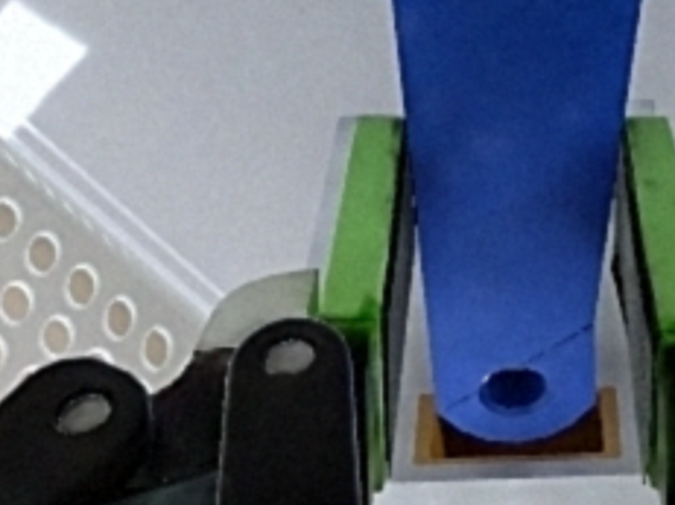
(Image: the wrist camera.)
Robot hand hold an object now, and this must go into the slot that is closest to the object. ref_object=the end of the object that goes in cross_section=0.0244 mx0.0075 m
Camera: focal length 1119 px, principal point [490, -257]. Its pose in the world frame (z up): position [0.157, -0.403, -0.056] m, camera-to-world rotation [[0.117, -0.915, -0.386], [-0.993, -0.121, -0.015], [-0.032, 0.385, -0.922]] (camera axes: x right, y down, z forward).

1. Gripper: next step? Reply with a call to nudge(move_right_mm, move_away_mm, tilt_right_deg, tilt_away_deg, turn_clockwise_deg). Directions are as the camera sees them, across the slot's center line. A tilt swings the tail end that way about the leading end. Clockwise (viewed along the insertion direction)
nudge(0.3, 0.3, -5, 3, 3)

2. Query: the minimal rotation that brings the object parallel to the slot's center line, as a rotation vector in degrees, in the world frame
[-1, 3, 5]

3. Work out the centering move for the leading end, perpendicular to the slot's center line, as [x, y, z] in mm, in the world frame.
[0.1, -0.3, -0.3]

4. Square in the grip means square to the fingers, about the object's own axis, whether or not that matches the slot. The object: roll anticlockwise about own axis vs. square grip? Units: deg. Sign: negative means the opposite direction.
2.1

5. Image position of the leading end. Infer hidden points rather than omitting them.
[514, 419]

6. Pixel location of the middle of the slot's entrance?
[517, 424]

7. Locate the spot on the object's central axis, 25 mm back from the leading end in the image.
[514, 310]

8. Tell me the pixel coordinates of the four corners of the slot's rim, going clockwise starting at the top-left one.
[434, 398], [600, 392], [604, 452], [429, 458]

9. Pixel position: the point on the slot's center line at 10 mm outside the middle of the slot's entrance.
[511, 380]

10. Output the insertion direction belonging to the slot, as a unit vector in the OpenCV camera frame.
[0.09, 0.92, 0.38]

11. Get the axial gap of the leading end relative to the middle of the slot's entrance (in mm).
1.7

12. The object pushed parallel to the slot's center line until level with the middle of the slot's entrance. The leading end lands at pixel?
[515, 426]
